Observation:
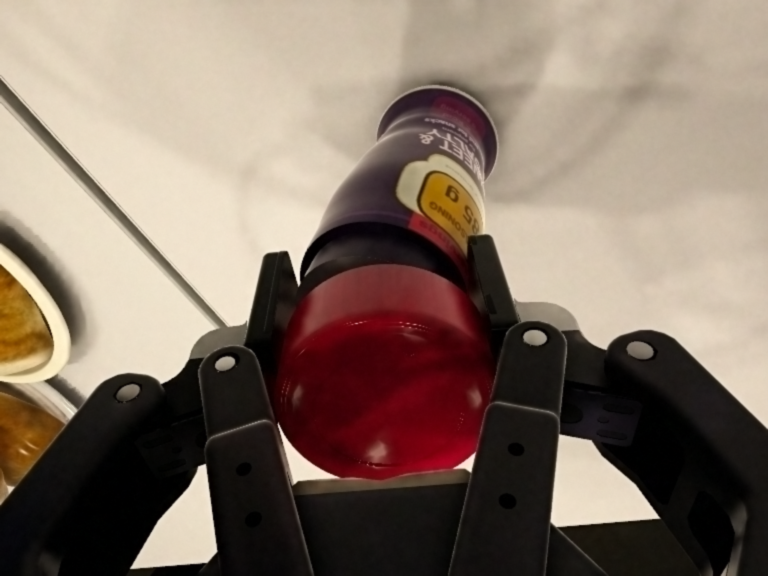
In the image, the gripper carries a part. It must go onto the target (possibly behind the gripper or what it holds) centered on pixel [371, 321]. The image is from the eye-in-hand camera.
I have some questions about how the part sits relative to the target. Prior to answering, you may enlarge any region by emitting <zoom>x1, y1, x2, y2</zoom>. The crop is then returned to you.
<zoom>220, 140, 620, 540</zoom>
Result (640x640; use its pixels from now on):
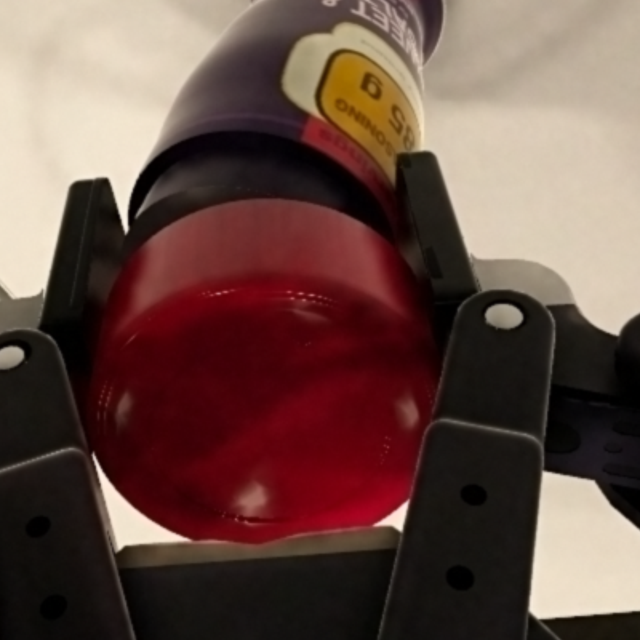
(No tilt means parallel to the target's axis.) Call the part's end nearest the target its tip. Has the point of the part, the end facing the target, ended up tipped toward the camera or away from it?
Away from it
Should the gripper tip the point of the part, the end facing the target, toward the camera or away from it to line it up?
Toward the camera
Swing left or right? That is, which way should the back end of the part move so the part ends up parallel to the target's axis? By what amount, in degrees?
Left, 11°
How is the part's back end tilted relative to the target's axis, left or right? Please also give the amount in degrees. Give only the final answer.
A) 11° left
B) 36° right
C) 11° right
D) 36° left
C
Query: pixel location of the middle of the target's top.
(241, 290)
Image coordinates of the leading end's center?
(266, 340)
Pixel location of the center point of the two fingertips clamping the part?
(258, 198)
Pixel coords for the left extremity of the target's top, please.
(120, 248)
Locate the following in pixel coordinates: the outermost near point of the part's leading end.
(308, 201)
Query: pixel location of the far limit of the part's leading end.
(230, 458)
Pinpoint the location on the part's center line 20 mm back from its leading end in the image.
(268, 429)
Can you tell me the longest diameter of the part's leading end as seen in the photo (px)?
326 px
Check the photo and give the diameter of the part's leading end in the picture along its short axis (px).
262 px
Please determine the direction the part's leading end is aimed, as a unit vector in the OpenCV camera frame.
[-0.01, -0.50, 0.86]
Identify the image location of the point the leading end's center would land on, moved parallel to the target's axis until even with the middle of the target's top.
(279, 299)
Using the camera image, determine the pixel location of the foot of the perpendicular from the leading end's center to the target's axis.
(226, 331)
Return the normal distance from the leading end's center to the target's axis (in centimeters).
0.64 cm
